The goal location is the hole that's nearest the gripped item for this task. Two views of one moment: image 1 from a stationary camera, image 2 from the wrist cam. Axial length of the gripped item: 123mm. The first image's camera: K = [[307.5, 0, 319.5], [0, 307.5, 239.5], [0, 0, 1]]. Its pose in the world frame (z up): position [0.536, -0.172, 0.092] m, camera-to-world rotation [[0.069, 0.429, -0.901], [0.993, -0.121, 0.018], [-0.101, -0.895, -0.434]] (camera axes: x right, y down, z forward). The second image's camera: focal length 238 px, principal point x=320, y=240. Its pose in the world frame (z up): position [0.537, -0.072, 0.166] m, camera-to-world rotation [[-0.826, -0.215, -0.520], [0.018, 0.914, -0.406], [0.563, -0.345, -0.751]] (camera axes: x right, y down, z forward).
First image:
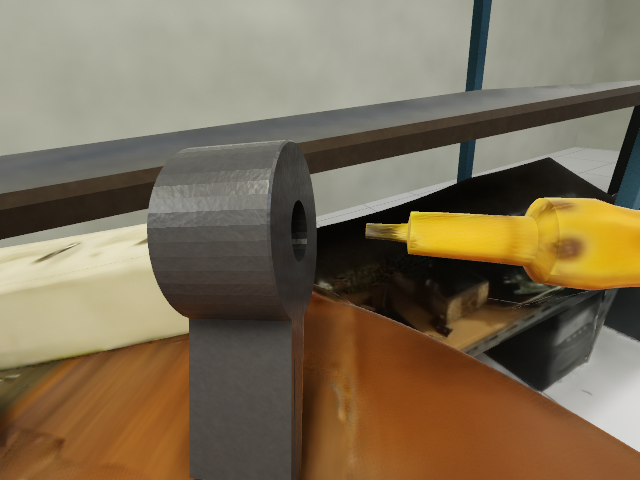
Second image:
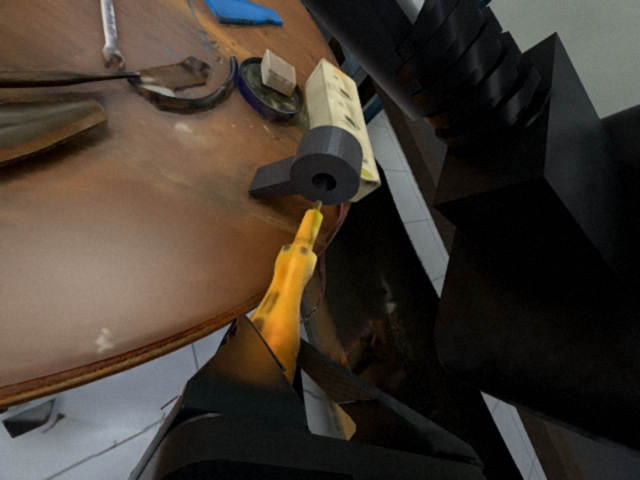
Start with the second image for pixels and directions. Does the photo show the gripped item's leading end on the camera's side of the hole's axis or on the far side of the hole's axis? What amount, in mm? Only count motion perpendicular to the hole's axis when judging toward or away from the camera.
Camera's side, 0.1 mm

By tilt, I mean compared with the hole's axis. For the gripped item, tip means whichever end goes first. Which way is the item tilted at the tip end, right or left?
Right
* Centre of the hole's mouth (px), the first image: x=299, y=231
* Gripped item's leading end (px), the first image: x=366, y=230
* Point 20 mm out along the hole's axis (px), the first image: x=372, y=229
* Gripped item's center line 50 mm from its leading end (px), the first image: x=585, y=243
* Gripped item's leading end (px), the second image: x=319, y=202
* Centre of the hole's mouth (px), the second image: x=324, y=182
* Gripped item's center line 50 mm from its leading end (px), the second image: x=294, y=269
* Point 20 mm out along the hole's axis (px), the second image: x=319, y=204
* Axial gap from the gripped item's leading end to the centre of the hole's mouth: 18.4 mm
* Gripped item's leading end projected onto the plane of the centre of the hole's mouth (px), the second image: x=323, y=182
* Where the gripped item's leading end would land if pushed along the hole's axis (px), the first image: x=299, y=232

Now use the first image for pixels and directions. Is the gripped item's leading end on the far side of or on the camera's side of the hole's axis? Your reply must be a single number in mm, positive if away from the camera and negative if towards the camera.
-0.2
